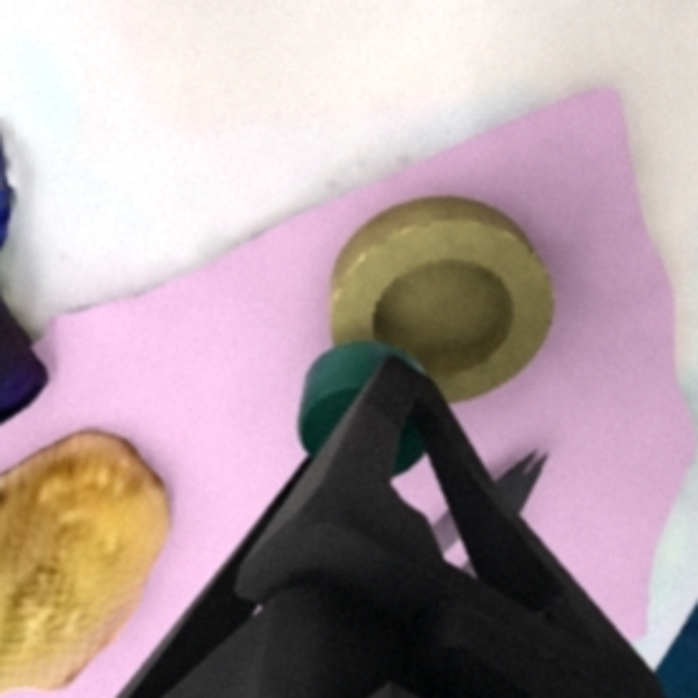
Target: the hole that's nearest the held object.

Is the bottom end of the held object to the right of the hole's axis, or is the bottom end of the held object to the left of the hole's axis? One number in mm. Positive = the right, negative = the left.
-23.5

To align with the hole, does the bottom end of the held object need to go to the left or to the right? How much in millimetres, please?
right, 23.5 mm

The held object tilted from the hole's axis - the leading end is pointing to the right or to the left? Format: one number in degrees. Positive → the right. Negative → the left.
6

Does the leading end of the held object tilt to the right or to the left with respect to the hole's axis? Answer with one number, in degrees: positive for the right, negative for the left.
6

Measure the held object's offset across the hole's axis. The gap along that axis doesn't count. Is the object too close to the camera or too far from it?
Too far

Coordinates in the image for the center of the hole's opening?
(443, 320)

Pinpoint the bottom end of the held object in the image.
(366, 392)

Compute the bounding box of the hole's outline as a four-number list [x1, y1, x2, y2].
[372, 259, 513, 376]

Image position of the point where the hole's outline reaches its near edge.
(434, 260)

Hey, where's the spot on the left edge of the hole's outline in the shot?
(372, 333)

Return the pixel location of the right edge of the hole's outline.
(514, 307)

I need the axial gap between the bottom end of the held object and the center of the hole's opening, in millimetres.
4.7 mm

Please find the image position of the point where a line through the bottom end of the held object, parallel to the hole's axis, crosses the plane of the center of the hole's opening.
(365, 379)

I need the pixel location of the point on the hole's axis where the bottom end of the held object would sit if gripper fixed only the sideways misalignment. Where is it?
(446, 331)
